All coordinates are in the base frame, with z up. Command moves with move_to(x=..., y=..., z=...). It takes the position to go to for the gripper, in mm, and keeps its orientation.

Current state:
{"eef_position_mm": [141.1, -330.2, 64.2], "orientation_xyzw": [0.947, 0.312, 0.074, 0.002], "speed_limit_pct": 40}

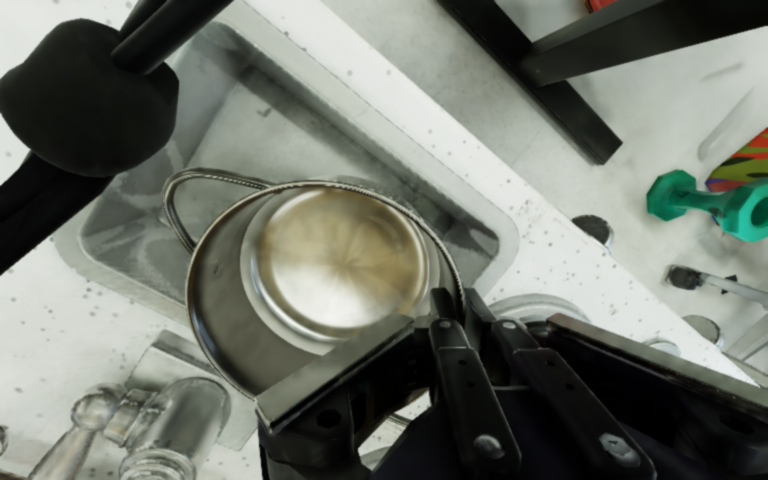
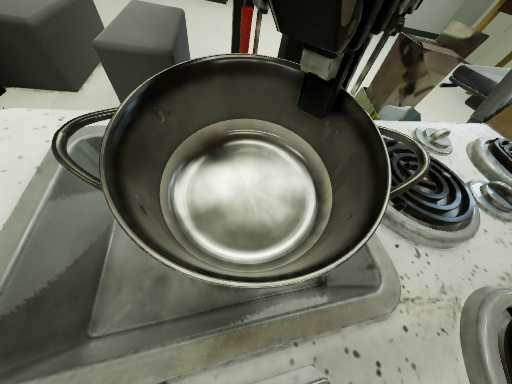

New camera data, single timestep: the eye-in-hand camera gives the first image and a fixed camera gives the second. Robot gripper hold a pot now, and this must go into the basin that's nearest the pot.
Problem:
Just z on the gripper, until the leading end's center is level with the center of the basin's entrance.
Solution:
move_to(x=141.1, y=-330.2, z=53.8)
